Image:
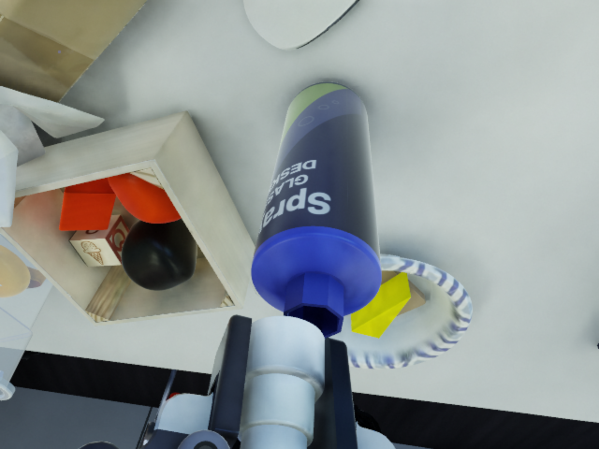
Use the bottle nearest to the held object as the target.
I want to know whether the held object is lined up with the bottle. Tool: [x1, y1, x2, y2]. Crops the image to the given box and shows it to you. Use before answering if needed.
[150, 199, 400, 449]
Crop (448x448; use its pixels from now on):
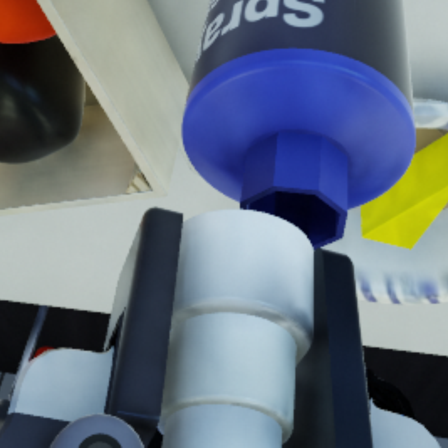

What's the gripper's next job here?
Swing the held object's tail end 2 deg to the left, pivoting on its leading end. Shift the held object 9.4 mm to the right and 2.0 mm away from the viewer. Then slide it straight on.

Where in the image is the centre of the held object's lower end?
x=239, y=253

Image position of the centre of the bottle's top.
x=292, y=221

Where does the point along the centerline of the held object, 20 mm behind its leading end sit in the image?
x=231, y=359

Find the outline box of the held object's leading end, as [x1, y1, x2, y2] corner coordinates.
[166, 207, 313, 293]

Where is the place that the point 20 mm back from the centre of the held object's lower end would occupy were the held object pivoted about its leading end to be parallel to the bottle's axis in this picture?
x=226, y=359

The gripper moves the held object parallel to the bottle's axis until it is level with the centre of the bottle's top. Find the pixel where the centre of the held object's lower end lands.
x=245, y=210

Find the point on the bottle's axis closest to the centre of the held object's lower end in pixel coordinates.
x=289, y=264
